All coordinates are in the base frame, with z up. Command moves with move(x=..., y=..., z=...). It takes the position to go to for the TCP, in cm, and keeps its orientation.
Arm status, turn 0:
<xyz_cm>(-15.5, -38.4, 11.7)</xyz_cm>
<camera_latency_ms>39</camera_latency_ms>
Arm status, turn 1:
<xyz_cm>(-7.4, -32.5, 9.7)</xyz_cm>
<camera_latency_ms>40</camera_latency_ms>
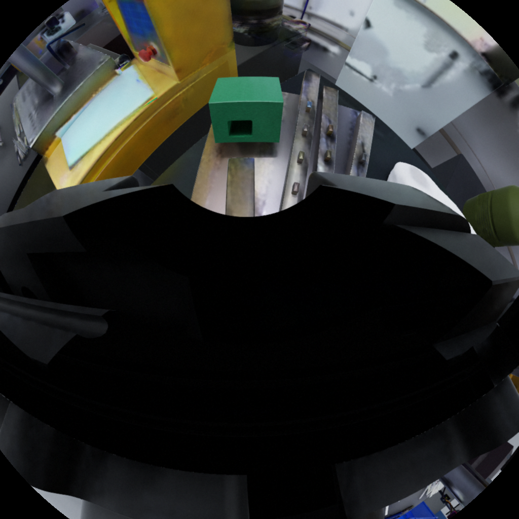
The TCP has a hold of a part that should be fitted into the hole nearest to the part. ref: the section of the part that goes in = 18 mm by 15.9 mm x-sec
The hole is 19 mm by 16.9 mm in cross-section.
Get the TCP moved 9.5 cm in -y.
move(x=-7.4, y=-42.0, z=9.7)

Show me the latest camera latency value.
40 ms

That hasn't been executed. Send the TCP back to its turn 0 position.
move(x=-15.5, y=-38.4, z=11.7)
